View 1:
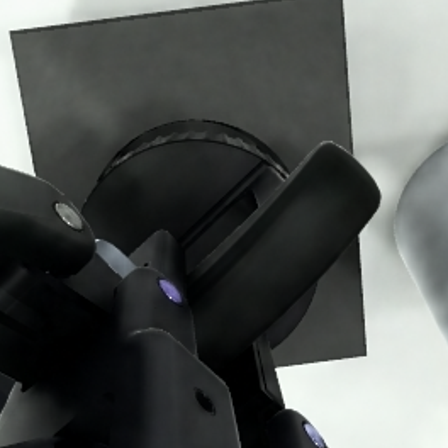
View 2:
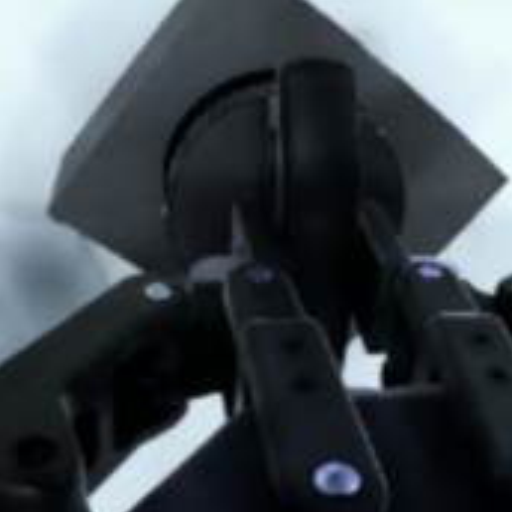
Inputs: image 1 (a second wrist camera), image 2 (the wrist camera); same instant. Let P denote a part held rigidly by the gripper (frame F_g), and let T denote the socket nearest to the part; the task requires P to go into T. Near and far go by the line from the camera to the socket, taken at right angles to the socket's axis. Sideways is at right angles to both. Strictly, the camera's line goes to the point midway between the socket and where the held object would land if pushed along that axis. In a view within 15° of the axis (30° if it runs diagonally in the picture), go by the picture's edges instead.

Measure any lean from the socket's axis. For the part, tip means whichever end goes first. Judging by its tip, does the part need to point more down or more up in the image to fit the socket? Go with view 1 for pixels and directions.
down
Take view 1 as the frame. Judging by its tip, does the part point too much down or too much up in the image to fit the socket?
up
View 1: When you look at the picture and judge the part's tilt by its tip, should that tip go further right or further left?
The tip should go further left.
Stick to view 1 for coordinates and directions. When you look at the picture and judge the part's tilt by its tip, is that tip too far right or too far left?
The tip is too far right.
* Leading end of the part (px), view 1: (197, 239)
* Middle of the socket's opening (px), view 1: (196, 231)
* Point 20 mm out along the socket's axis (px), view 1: (199, 243)
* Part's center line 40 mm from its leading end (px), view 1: (192, 290)
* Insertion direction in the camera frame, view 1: [-0.03, -0.19, 0.98]
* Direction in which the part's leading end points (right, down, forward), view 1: [0.05, -0.30, 0.95]
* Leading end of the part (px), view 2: (278, 189)
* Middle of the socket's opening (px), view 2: (274, 176)
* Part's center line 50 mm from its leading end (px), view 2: (305, 254)
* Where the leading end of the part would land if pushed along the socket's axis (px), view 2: (273, 175)
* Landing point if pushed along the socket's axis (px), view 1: (195, 233)
